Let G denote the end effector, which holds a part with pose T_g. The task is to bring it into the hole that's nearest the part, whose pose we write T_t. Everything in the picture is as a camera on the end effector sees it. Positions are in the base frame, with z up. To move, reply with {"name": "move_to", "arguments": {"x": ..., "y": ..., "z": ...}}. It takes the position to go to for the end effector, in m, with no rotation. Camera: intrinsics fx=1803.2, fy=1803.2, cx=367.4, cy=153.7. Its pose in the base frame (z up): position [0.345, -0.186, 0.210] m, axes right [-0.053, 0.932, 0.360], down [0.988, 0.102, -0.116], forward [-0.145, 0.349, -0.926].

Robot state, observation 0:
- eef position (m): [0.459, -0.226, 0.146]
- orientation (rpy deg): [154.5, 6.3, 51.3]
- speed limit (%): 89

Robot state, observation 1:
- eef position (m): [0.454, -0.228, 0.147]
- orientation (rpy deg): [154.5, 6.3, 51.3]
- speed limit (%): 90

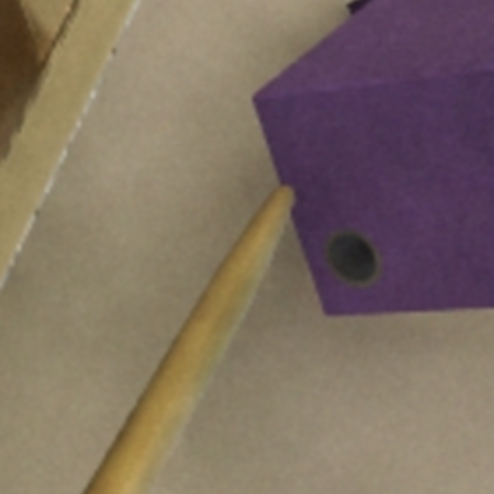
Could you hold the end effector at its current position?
{"name": "move_to", "arguments": {"x": 0.454, "y": -0.228, "z": 0.147}}
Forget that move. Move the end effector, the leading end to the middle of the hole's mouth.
{"name": "move_to", "arguments": {"x": 0.460, "y": -0.220, "z": 0.147}}
